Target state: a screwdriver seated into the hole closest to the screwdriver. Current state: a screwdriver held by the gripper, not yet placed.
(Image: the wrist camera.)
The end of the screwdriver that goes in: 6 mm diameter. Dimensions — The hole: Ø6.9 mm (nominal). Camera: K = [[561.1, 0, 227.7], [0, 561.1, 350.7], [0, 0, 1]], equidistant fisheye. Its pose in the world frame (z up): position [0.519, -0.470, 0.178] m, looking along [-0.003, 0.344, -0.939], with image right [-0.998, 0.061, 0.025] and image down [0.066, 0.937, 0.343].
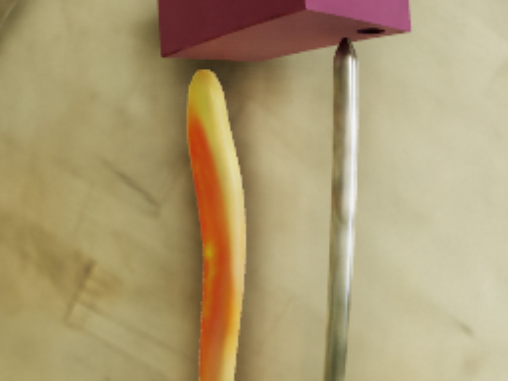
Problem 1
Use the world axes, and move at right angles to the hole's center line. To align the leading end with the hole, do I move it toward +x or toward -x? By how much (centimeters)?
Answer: -x, 0.6 cm
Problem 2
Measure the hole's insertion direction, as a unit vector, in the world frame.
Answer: [0.00, -1.00, 0.00]
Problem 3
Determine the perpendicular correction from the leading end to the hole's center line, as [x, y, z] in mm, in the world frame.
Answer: [-5.8, 0.0, 1.5]
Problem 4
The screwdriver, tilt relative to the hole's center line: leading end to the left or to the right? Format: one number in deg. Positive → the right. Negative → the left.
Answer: 3.2
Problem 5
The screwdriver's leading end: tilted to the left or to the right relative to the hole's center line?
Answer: right
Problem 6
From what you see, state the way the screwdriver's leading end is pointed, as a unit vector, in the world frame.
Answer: [-0.06, -1.00, 0.01]
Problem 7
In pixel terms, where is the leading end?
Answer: [345, 38]
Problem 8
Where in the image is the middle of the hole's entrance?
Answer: [370, 31]
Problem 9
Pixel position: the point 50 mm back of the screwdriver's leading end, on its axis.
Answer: [342, 243]
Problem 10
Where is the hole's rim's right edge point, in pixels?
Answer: [385, 31]
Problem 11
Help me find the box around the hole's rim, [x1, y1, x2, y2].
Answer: [356, 28, 385, 34]
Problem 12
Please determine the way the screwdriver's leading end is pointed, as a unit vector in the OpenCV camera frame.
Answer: [-0.01, -0.94, -0.35]
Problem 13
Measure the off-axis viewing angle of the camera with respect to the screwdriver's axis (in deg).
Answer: 78.3°
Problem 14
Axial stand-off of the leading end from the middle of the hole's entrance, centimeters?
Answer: 0.2 cm
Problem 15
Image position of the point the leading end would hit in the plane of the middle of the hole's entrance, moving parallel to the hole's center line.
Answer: [345, 31]
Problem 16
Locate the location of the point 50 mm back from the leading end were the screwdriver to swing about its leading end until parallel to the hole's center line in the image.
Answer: [353, 243]
